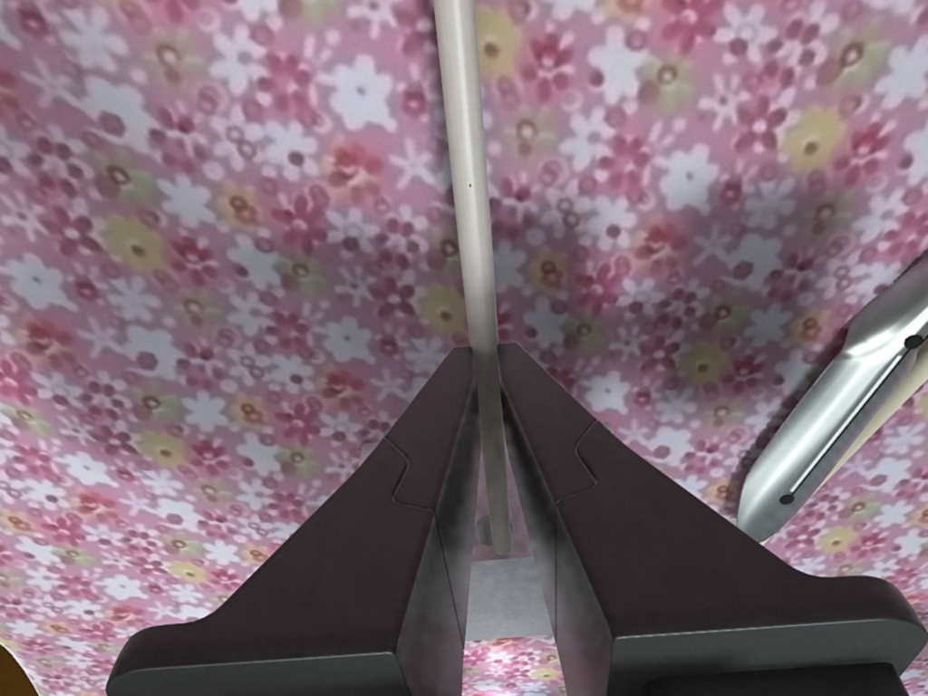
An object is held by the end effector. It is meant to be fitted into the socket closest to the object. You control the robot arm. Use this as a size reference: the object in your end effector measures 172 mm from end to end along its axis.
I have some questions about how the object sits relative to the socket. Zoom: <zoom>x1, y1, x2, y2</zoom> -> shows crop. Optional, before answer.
<zoom>370, 430, 580, 640</zoom>
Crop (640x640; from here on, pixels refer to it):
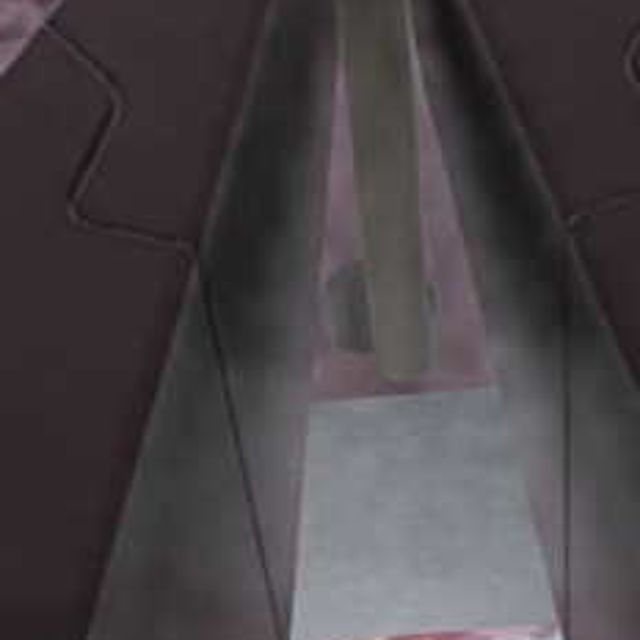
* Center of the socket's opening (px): (376, 304)
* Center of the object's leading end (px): (404, 364)
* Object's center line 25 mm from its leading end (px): (381, 102)
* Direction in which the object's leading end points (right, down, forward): [0.09, 0.88, 0.47]
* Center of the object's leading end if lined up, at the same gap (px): (373, 284)
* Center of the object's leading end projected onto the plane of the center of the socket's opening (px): (406, 384)
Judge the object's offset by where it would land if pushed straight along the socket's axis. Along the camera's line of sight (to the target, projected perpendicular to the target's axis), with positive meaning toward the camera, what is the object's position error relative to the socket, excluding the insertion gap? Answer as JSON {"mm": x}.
{"mm": 7.7}
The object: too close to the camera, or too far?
Too close
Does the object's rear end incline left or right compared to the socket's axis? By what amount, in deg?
Right, 1°
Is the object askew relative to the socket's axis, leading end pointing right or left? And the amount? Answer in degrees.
Left, 1°
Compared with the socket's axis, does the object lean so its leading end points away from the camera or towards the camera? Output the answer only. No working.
Towards
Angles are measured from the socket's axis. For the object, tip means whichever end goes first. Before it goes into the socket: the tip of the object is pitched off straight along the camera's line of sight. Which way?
Toward the lens
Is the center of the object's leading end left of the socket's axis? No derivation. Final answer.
No
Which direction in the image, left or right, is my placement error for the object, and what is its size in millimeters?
Right, 1.6 mm
